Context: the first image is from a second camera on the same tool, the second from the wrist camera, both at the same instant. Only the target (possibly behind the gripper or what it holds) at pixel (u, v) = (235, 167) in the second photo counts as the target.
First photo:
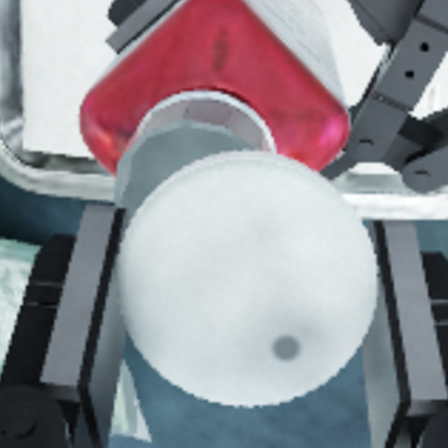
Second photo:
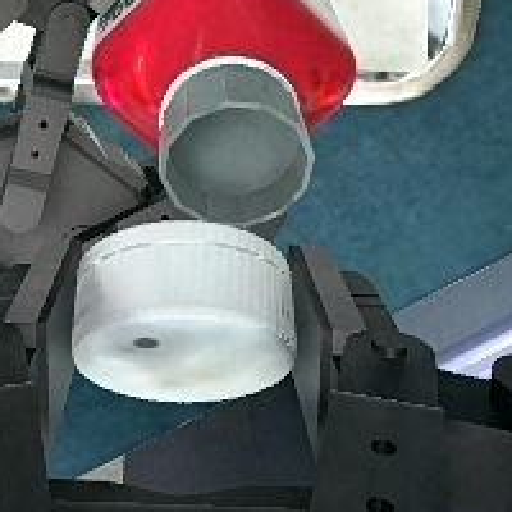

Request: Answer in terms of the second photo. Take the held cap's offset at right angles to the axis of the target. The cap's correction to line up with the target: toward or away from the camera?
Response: Toward
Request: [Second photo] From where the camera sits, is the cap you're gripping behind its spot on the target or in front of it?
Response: Behind
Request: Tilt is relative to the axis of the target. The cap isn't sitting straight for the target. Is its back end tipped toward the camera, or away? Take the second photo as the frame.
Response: Away
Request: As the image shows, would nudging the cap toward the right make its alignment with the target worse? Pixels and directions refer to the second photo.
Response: No
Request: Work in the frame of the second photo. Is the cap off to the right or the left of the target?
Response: It's off to the left.
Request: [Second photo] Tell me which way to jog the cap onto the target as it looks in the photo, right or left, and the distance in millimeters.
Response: Right, 13 millimeters
